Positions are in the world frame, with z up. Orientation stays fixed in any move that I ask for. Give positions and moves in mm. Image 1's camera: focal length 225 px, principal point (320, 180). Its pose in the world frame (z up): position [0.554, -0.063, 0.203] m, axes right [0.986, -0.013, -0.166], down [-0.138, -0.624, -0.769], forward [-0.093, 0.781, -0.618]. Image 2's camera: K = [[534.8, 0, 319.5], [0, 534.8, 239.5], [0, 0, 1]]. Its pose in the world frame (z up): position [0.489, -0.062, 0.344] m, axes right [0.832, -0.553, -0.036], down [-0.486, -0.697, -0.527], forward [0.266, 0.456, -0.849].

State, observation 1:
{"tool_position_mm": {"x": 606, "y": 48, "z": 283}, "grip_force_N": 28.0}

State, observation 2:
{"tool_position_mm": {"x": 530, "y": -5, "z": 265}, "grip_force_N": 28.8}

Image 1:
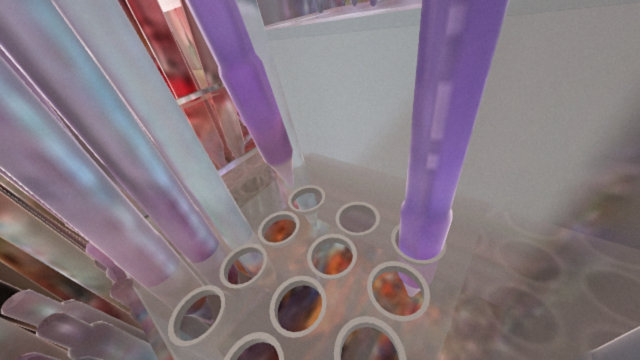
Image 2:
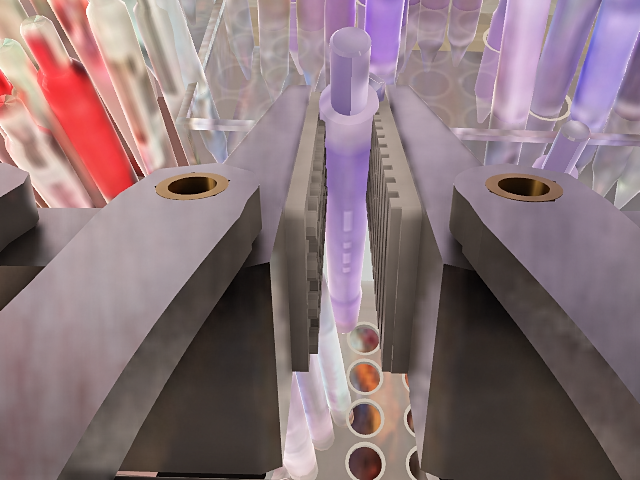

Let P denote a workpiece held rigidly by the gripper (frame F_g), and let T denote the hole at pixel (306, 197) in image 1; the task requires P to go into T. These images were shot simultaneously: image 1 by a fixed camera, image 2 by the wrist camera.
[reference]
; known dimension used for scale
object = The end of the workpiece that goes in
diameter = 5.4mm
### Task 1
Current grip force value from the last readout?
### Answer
28.8 N

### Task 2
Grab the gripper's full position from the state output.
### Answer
{"x": 530, "y": -5, "z": 265}
